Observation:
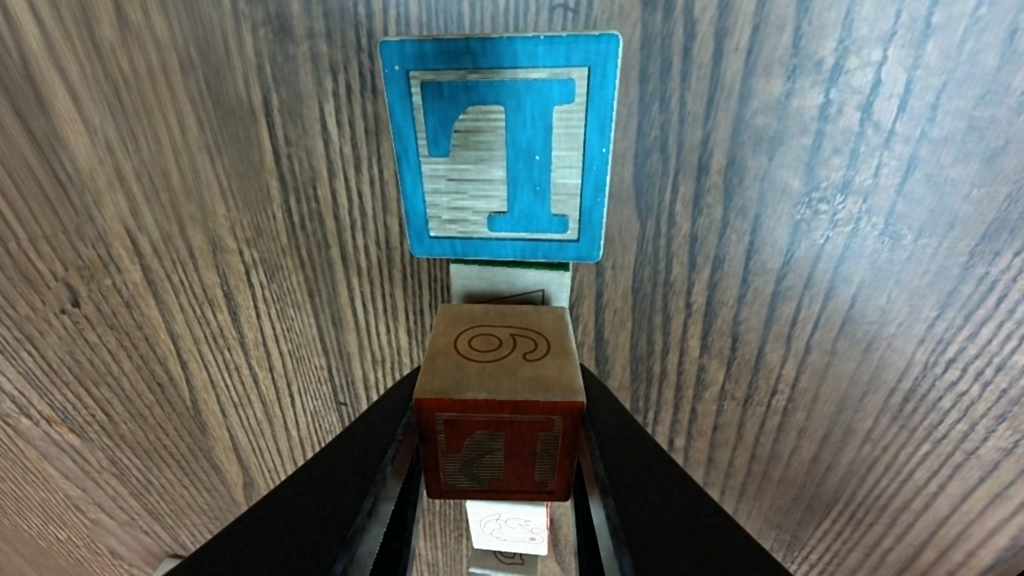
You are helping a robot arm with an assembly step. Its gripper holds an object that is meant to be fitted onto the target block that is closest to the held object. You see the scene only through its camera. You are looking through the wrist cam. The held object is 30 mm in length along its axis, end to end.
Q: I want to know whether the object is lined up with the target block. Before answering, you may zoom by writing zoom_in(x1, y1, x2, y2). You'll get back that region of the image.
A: zoom_in(390, 230, 710, 550)
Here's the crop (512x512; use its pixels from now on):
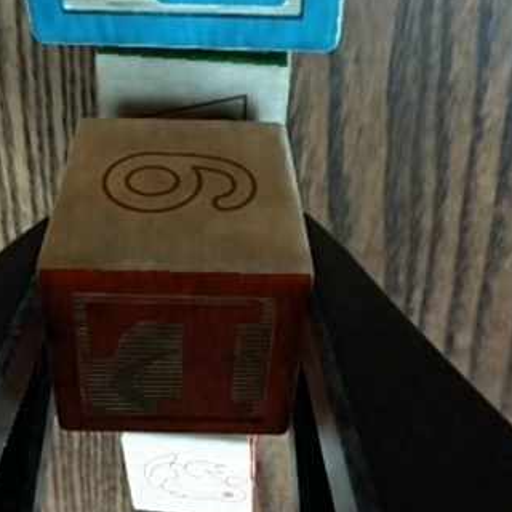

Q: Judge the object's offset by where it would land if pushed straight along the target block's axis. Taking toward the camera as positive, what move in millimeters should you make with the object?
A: 5 mm

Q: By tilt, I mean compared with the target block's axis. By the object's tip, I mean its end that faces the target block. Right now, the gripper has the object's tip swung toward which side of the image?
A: Left

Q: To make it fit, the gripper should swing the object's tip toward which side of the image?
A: Right

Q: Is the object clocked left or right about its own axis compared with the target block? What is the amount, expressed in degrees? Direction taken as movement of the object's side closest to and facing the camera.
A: right, 1°

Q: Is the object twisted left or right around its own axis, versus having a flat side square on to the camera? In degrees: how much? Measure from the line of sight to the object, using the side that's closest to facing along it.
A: left, 1°
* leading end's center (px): (180, 196)
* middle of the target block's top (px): (189, 142)
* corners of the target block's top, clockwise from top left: (91, 51), (291, 65), (276, 222), (103, 206)
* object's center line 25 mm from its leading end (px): (175, 329)
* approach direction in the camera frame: [0.12, -0.49, 0.86]
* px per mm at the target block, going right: 6.2
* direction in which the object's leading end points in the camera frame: [0.01, -0.51, 0.86]

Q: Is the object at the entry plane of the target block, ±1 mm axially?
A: no
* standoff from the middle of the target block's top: 7 mm
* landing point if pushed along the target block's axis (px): (186, 169)
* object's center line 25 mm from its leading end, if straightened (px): (151, 325)
